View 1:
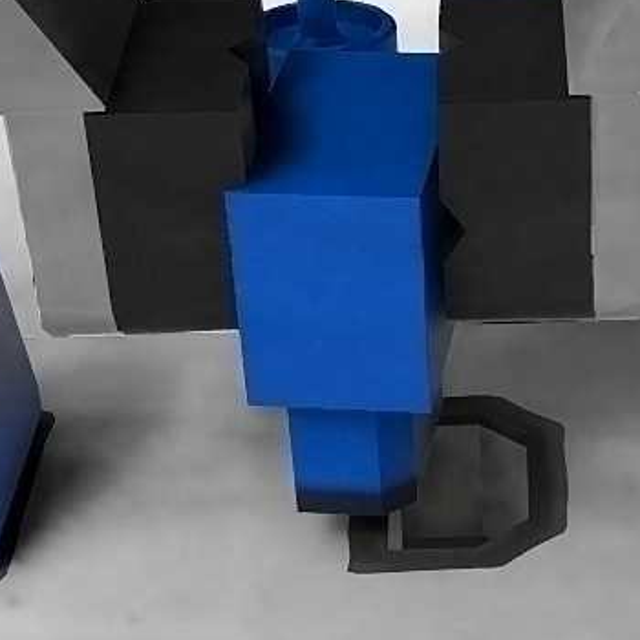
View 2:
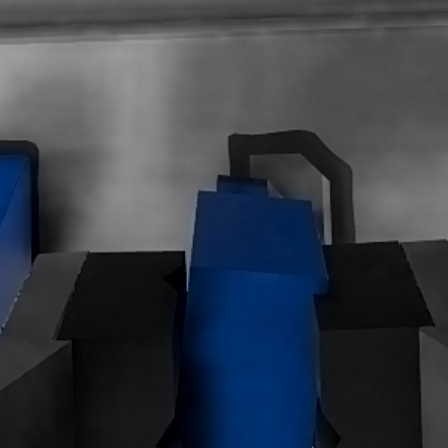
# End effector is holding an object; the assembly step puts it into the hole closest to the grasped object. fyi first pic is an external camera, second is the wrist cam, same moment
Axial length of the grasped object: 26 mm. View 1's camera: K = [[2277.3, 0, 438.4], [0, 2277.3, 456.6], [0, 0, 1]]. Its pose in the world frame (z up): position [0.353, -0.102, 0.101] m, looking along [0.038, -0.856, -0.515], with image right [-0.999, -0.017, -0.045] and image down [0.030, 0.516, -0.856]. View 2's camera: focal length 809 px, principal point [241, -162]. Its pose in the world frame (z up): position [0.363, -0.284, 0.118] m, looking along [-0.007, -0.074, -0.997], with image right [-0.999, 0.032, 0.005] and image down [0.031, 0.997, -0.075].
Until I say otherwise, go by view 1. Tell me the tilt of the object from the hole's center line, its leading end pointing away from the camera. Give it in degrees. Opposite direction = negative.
3.5
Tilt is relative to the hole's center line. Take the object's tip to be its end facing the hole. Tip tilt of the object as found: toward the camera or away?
As found, the tip is tilted 3.5° away from the camera.
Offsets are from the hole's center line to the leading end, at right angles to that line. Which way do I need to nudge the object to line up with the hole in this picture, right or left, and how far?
Right, 6 mm
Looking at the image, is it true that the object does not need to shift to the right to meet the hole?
No
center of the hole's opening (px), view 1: [458, 478]
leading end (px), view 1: [374, 447]
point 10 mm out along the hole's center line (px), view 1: [453, 357]
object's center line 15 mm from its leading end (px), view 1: [361, 265]
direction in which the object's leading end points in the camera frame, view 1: [0.04, 0.82, 0.57]
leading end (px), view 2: [244, 246]
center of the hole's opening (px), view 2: [291, 230]
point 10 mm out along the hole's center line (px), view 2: [297, 267]
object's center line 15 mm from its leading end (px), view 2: [246, 319]
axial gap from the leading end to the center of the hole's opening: 3 mm
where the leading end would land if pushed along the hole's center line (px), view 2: [244, 235]
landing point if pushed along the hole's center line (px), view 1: [377, 484]
